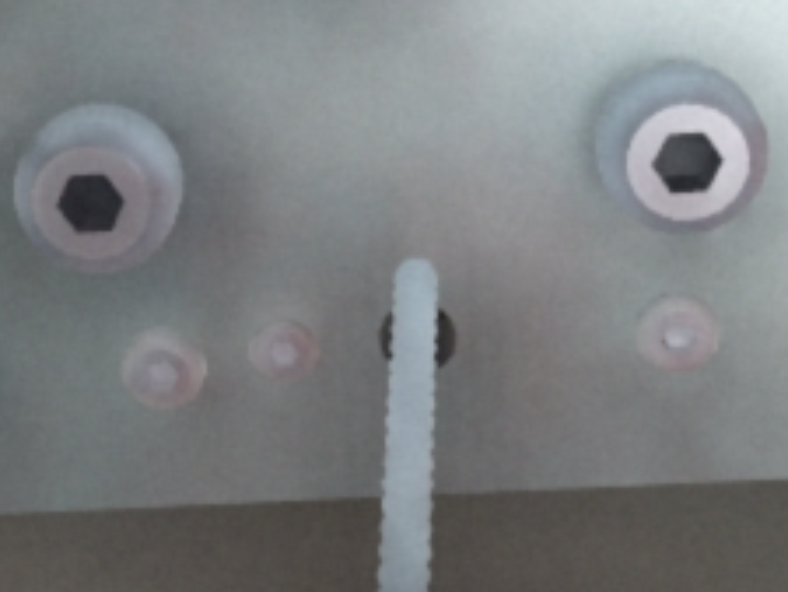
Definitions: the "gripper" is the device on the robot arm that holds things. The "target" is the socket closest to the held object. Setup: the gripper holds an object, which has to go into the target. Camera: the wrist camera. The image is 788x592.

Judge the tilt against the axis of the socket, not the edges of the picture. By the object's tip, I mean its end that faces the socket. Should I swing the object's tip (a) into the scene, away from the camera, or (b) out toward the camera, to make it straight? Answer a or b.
a
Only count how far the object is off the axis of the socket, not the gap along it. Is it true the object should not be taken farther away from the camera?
No
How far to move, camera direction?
8 mm away from the camera.
